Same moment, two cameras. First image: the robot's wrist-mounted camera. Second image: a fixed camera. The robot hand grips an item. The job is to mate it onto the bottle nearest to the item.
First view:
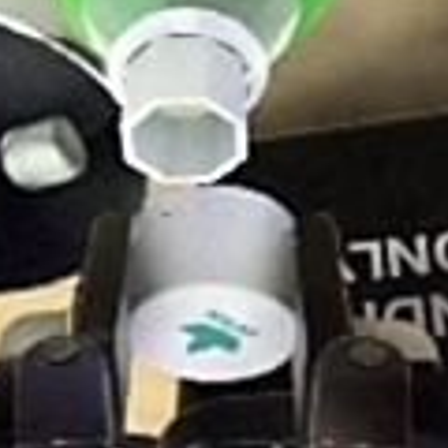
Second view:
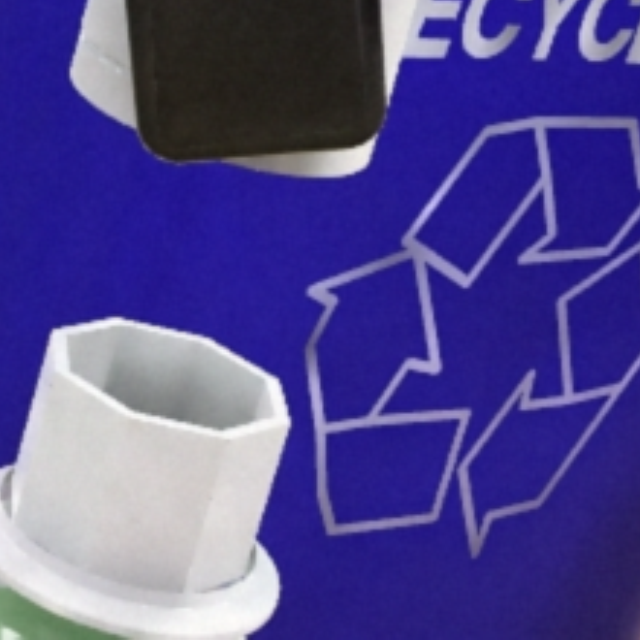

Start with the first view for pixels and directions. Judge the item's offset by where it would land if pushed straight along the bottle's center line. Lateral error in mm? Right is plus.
6.0 mm
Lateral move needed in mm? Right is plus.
-6.0 mm
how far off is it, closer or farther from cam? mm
closer, 1.8 mm
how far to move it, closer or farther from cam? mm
farther, 1.8 mm
